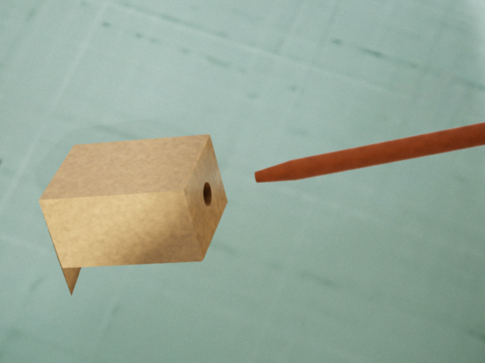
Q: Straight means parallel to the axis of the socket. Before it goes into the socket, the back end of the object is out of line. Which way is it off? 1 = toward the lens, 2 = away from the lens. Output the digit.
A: 2
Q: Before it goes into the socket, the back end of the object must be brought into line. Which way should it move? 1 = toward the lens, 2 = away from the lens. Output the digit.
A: 1
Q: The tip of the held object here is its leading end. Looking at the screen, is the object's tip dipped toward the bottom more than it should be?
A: Yes
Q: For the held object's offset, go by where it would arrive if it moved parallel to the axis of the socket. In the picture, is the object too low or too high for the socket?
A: It's too high in the picture.
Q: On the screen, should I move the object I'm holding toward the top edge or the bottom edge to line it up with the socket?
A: bottom
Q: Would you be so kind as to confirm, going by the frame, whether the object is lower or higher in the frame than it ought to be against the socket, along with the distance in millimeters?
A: Higher, 4 mm
